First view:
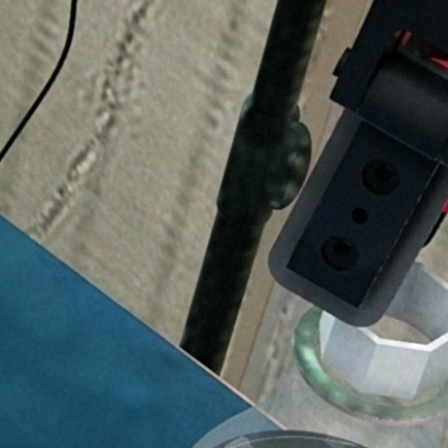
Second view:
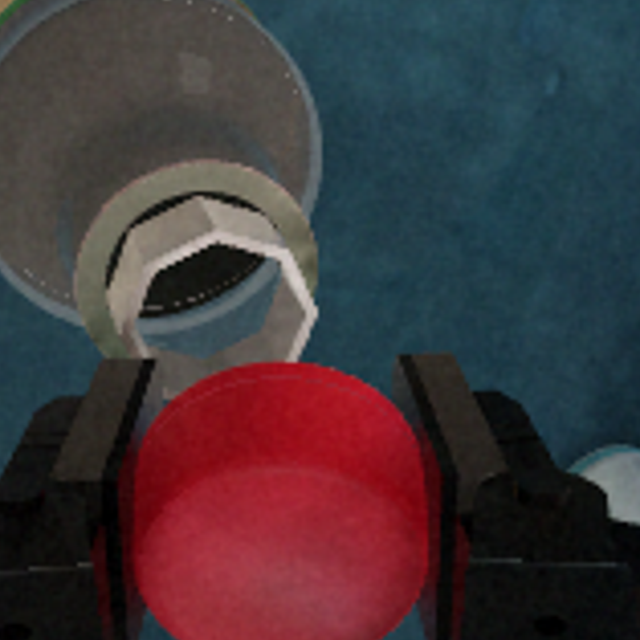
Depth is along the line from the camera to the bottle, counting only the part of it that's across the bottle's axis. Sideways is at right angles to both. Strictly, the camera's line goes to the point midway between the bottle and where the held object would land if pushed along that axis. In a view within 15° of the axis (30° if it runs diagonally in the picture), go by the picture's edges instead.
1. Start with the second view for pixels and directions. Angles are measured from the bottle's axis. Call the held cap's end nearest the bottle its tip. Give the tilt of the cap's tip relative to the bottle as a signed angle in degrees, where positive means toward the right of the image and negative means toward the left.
+14°

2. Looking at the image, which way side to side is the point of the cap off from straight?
Right

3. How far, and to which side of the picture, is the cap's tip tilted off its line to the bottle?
14° to the right

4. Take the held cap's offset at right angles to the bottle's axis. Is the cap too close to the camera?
No.
